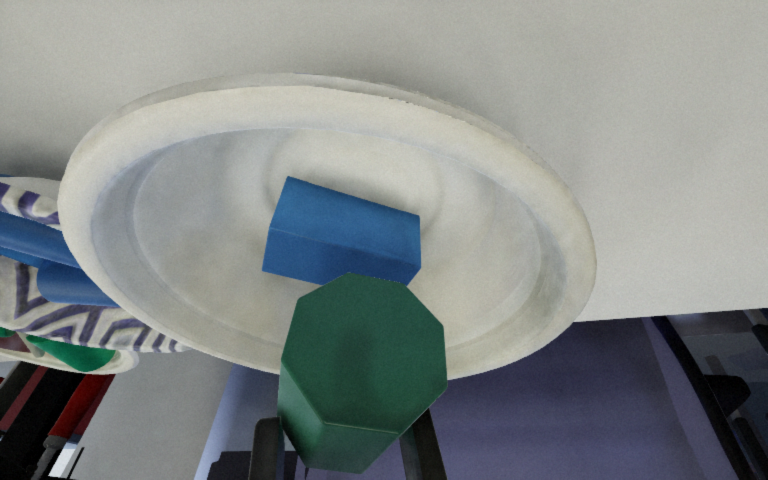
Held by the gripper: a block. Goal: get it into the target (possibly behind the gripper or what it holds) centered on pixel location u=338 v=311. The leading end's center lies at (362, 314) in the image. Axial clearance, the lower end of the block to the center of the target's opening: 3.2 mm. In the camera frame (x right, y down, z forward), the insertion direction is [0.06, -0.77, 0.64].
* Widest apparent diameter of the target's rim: 477 px
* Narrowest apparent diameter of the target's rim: 245 px
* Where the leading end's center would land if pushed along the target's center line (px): (363, 305)
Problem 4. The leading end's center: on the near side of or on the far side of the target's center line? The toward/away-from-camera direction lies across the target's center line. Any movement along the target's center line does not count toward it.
Near side
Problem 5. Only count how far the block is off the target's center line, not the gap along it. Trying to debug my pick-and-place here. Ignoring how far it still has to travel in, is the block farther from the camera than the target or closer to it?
Closer
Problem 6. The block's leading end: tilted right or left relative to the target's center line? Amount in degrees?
Right, 1 degree
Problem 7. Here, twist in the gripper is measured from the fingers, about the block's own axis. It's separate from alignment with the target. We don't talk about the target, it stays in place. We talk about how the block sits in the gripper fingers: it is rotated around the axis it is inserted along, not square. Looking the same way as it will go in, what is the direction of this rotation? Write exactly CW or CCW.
CW
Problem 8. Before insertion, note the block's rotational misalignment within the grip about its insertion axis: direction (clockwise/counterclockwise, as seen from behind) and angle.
Clockwise, 7°
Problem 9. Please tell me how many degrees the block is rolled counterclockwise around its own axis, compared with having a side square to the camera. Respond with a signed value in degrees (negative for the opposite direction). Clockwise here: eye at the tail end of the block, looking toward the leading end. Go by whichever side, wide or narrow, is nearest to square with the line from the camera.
-8
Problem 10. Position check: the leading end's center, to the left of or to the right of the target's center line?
Right
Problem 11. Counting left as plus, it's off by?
-7.8 mm
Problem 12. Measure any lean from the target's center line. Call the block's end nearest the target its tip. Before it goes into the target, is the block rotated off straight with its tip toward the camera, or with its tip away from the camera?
It's rotated with its tip away from the camera.
